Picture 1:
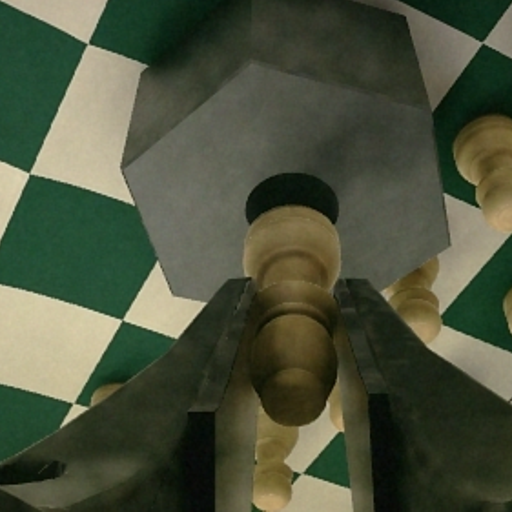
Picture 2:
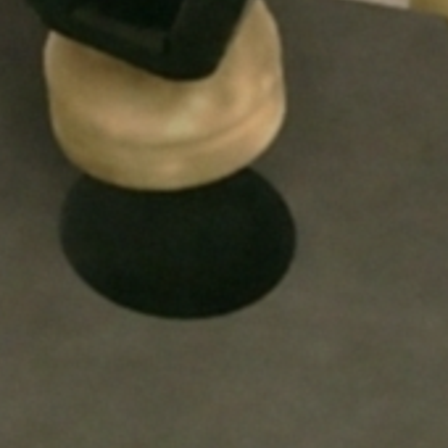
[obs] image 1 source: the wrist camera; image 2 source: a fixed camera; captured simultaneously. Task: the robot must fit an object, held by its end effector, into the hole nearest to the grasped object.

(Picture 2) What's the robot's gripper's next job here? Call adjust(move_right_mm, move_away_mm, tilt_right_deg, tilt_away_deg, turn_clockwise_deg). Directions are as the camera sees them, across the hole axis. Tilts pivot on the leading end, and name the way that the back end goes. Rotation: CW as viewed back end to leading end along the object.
adjust(1.7, -0.2, 9, -2, 0)
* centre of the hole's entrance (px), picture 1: (292,210)
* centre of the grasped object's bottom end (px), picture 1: (291,245)
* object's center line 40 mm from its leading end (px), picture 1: (294,395)
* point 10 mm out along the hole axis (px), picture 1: (293,244)
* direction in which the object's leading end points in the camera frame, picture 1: [-0.01, -0.46, 0.89]
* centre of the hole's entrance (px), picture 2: (177,231)
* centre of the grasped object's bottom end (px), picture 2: (168,113)
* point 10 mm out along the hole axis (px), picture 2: (188,137)
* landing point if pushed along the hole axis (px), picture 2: (155,227)
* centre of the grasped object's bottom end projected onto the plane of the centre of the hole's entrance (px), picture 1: (290,203)
